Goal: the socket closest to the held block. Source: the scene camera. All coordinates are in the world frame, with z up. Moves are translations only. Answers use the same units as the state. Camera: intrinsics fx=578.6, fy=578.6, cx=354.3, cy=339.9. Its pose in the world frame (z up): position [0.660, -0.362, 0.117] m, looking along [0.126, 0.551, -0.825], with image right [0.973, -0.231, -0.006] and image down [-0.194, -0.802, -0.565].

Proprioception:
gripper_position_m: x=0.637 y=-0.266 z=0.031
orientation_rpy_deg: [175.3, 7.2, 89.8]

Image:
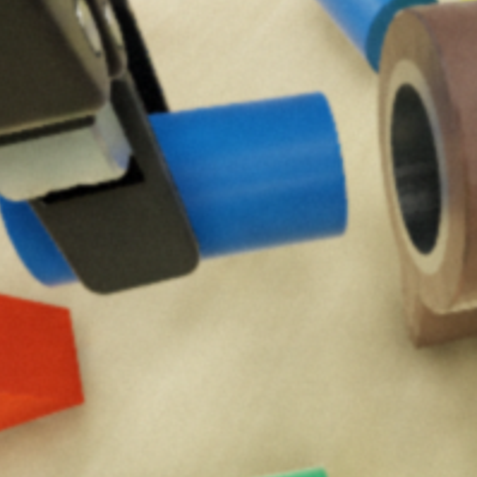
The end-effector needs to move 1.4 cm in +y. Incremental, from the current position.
x=0.000 y=0.014 z=0.000
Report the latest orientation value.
[175.3, 7.2, 89.8]
